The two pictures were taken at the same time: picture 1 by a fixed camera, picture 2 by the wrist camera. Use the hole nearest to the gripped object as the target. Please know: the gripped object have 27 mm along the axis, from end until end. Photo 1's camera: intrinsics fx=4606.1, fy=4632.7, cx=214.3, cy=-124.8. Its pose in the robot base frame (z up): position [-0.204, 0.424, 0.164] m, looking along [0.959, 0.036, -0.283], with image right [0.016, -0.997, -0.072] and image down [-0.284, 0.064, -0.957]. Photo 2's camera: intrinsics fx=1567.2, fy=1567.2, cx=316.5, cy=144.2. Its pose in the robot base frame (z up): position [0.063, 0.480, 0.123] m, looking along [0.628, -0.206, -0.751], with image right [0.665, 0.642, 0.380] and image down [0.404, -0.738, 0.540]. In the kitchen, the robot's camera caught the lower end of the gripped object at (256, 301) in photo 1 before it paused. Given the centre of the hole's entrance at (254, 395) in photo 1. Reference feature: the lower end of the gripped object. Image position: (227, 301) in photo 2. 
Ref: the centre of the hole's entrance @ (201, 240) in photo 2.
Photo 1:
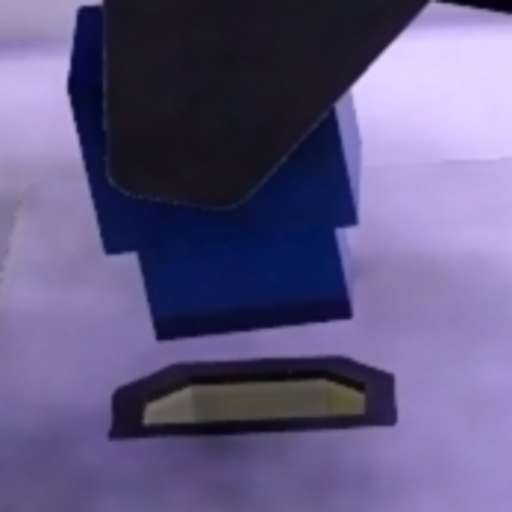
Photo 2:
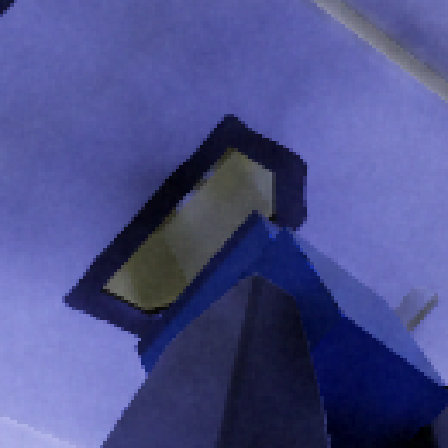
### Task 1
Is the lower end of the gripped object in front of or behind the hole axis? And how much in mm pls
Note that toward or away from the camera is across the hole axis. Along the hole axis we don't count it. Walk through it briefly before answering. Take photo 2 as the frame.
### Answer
Photo 2: leading end at (227, 301), hole at (201, 240)
Photo 1: leading end at (256, 301), hole at (254, 395)
Let g be the gap along the axis, d the offset away from photo 2's camera, and s the offset to the right in photo 2
s ≈ -0.6 mm
In photo 2 it looks 5.8 mm out along the axis: 0.67 g + 0.74 d = 5.8
In photo 1 it looks 7.6 mm out along the axis: 0.92 g + 0.34 d + 0.19 s = 7.6
Solving: g = 8.2 mm, d = 0.4 mm
So: behind, 0.4 mm

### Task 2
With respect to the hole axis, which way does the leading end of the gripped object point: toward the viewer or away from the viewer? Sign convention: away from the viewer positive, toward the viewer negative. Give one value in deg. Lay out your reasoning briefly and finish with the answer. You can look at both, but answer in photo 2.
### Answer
If it were straight, the gripped object would be seen about 44° from end-on
It's seen about 30° from end-on
Its rear end leans 44 - 30 = 14° toward the viewer, so its leading end points away from the viewer
So: 14

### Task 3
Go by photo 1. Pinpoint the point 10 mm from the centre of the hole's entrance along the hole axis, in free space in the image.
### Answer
(246, 283)

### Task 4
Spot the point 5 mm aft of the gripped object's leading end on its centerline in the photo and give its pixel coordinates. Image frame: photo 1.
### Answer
(246, 252)

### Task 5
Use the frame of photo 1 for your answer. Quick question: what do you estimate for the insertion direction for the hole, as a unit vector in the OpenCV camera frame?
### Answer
[0.07, 0.96, 0.28]

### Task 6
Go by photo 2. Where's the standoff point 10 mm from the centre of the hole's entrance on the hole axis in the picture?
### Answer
(238, 307)

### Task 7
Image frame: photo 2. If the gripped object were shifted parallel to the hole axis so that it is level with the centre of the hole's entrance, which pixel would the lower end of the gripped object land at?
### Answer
(197, 246)

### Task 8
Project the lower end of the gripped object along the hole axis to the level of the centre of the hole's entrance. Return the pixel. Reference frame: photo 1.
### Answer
(263, 395)
